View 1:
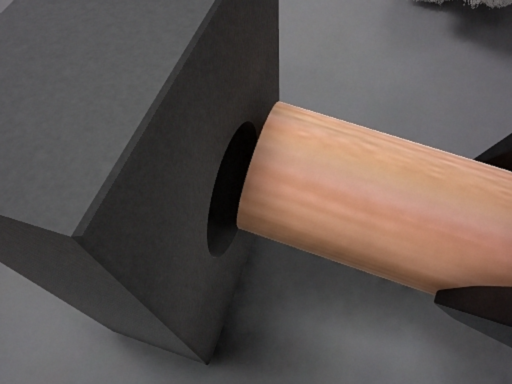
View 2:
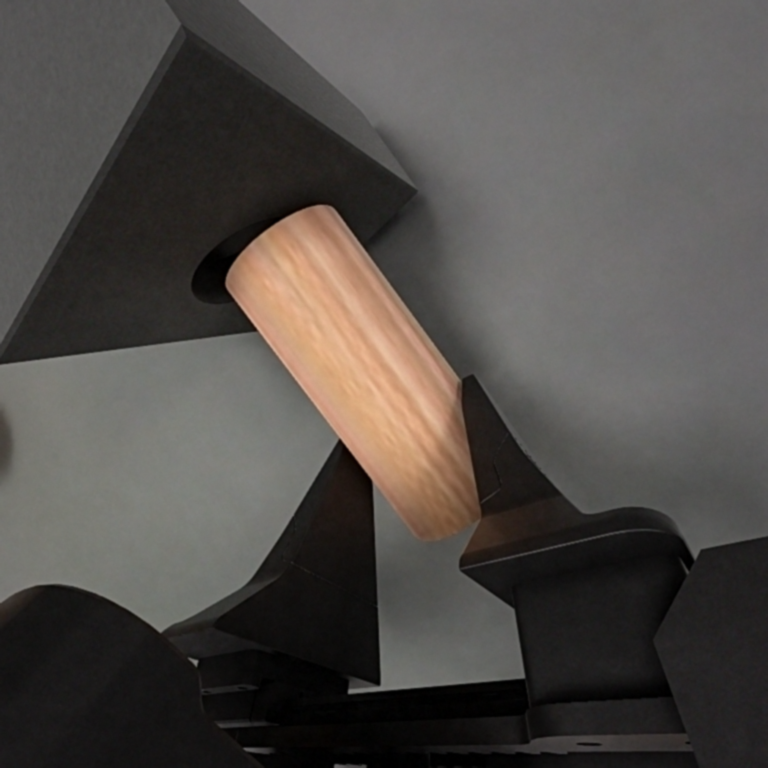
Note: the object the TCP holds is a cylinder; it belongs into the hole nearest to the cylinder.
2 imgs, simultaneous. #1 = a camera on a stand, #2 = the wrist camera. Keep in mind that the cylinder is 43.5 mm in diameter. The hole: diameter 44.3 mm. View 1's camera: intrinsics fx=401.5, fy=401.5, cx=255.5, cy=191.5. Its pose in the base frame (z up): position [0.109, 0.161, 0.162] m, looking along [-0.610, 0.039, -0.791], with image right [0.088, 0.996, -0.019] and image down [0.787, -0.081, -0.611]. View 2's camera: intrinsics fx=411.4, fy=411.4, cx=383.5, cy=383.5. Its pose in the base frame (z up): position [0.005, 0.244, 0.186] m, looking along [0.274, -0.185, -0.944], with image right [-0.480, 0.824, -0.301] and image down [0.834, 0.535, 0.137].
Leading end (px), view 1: (259, 165)
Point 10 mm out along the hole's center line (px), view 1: (265, 197)
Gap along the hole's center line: 4 mm
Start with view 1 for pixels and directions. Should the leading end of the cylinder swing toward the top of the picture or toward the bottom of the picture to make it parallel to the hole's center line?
Down
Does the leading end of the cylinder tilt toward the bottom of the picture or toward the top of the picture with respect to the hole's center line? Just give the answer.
Up
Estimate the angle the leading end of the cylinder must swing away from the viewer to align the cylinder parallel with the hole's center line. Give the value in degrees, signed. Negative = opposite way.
6
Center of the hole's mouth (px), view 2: (254, 264)
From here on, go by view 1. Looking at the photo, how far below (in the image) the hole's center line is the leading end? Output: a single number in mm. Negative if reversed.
-10
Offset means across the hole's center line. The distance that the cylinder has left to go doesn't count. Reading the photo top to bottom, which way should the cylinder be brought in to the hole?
Toward the bottom
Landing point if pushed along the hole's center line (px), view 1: (246, 162)
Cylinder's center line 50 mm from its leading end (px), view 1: (407, 213)
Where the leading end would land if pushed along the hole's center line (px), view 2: (275, 241)
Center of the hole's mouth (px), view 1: (235, 190)
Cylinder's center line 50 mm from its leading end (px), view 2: (373, 373)
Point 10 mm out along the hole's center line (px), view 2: (270, 287)
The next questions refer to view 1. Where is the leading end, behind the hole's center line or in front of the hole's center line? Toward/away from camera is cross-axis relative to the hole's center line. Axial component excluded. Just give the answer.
Behind
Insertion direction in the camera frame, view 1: [-0.95, -0.24, 0.21]
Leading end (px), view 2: (282, 251)
